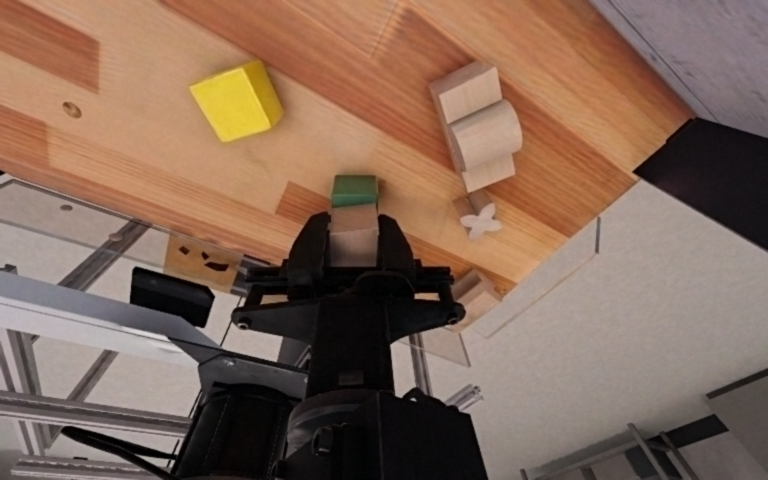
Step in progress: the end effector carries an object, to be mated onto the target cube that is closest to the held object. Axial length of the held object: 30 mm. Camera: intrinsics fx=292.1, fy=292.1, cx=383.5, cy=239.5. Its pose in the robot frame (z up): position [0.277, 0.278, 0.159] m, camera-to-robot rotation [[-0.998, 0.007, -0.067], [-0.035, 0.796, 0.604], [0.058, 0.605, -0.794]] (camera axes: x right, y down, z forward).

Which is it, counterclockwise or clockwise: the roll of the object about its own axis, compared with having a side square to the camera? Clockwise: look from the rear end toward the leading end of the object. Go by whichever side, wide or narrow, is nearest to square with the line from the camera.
counterclockwise
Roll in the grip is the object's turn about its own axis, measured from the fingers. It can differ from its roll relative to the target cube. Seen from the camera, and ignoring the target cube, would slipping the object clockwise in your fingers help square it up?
Yes
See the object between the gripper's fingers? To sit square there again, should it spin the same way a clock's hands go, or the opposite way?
It should spin the same way as a clock's hands, by 9°.
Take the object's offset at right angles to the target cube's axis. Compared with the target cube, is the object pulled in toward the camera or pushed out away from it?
Pushed out
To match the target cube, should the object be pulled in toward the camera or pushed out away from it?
Pulled in
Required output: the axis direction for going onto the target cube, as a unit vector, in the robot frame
[0.00, 0.00, -1.00]
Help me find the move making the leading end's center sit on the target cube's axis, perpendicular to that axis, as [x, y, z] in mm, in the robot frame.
[-0.2, -6.2, 0.0]
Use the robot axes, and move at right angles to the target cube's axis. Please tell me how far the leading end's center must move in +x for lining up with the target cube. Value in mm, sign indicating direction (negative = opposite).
0
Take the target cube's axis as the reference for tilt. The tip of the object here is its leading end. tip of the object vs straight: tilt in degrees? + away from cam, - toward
+2°
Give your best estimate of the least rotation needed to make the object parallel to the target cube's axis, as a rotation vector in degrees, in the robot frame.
[-2, 1, 0]
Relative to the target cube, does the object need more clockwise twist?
Yes.
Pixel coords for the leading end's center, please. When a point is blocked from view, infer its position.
(355, 225)
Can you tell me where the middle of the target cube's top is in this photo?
(355, 214)
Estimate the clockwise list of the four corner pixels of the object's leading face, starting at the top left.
(327, 208), (375, 202), (380, 240), (336, 246)
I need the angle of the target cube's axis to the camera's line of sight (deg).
32
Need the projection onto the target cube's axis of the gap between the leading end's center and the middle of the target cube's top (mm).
3
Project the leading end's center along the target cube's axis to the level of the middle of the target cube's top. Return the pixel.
(355, 222)
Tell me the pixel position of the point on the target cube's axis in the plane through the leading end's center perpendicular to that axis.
(355, 217)
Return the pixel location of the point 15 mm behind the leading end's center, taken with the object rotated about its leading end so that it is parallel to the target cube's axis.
(354, 239)
